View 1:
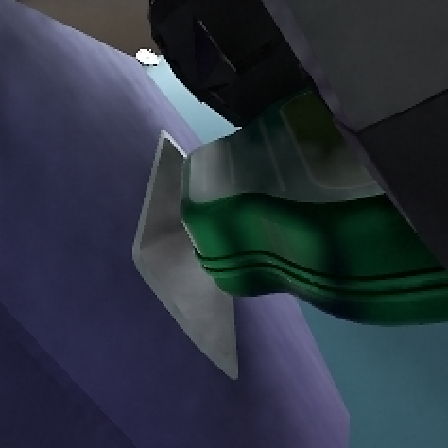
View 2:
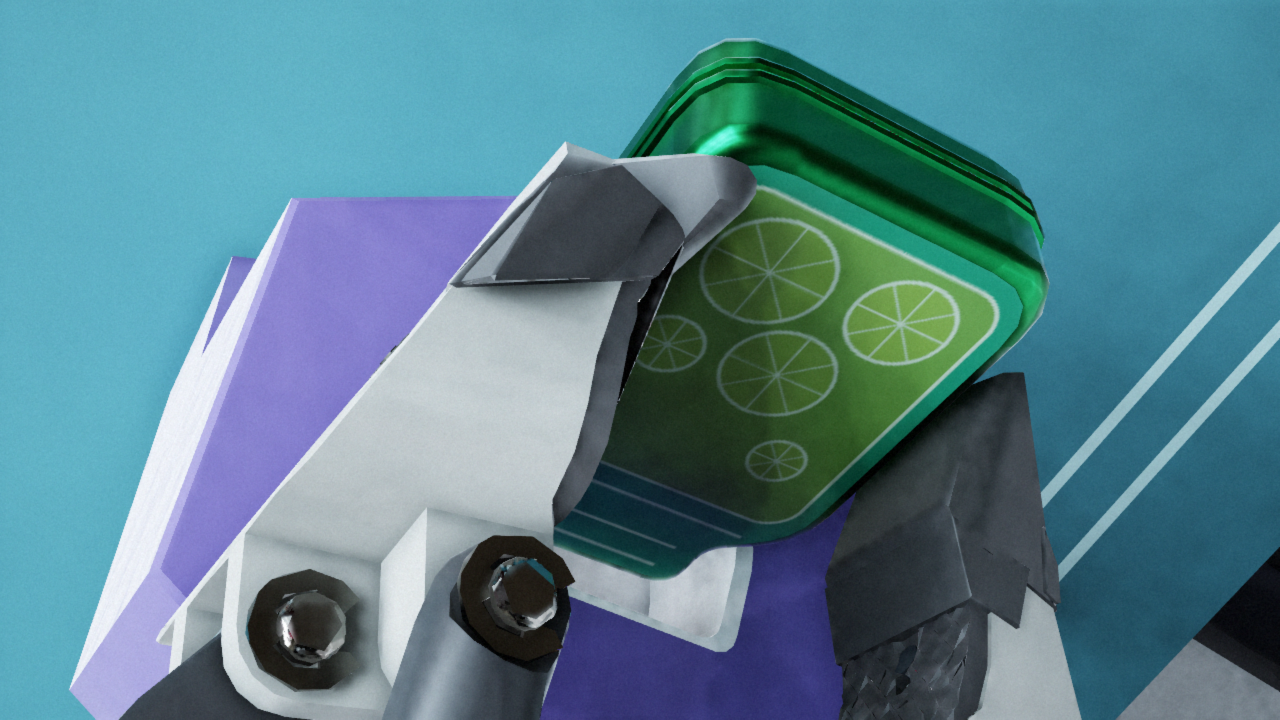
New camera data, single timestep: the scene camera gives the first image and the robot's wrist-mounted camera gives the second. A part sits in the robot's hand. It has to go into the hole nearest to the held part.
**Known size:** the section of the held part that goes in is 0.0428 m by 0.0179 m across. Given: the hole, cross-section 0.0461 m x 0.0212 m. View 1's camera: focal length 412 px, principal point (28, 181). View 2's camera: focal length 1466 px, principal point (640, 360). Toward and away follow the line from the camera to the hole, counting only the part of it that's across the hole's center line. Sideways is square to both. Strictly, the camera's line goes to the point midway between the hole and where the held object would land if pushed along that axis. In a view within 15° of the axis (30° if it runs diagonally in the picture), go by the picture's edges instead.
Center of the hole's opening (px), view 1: (191, 224)
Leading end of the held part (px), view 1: (193, 222)
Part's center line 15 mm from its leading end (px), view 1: (289, 196)
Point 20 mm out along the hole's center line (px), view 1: (309, 167)
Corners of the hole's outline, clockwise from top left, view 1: (165, 132), (222, 203), (233, 373), (136, 261)
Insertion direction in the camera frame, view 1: [-0.67, 0.49, 0.56]
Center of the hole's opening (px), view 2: (576, 506)
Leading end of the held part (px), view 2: (583, 510)
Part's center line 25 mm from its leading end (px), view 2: (690, 390)
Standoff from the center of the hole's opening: 0.7 mm
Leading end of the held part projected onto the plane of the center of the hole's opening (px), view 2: (581, 512)
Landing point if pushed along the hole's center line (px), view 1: (189, 224)
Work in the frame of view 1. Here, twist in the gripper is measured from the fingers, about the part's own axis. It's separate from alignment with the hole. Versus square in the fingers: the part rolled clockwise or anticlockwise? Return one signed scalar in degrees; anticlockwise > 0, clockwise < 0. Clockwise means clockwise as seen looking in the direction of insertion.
+1.1
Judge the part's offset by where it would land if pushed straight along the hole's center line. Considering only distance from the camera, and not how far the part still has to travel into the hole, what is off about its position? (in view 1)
It is too close to the camera
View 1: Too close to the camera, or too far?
Too close.
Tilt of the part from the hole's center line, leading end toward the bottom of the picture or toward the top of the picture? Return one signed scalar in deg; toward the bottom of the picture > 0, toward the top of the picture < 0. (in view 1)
-10.9
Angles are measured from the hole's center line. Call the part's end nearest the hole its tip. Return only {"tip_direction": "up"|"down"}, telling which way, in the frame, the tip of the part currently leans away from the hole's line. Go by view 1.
{"tip_direction": "up"}
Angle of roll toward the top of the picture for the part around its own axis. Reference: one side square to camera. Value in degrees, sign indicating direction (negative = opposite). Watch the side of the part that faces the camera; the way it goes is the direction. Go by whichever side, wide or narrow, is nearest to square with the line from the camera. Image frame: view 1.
-31.8
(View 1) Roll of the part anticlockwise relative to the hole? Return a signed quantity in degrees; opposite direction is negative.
+1.7
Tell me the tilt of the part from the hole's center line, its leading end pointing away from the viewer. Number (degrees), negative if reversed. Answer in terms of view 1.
-5.6
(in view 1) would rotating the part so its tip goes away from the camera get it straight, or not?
yes
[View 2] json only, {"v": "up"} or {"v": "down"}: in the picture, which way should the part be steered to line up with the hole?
{"v": "up"}
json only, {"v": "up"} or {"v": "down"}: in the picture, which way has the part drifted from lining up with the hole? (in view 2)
{"v": "down"}
